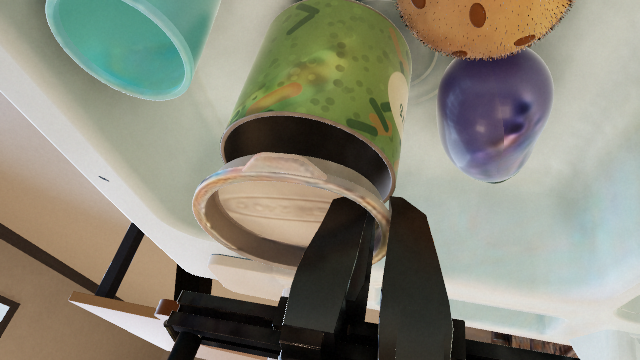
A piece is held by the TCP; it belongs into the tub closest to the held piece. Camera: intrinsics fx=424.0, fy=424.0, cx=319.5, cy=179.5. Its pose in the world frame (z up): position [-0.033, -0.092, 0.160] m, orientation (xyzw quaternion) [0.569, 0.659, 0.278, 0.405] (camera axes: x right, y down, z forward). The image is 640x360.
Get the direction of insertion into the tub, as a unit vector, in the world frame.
[0.00, 0.00, -1.00]
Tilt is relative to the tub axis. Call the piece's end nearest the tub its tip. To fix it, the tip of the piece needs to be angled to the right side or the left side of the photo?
It needs to be angled to the right side.
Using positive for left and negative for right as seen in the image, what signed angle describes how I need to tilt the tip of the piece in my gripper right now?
-3.2°
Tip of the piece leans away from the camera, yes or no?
Yes
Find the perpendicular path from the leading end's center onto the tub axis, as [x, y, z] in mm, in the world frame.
[1.2, -0.4, 0.0]
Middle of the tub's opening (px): (306, 172)
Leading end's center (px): (297, 204)
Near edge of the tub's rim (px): (320, 121)
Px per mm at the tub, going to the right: 2.9
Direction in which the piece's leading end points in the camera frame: [0.15, -0.81, 0.57]
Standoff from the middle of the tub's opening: 13.6 mm
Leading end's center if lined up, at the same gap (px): (296, 206)
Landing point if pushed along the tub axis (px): (307, 171)
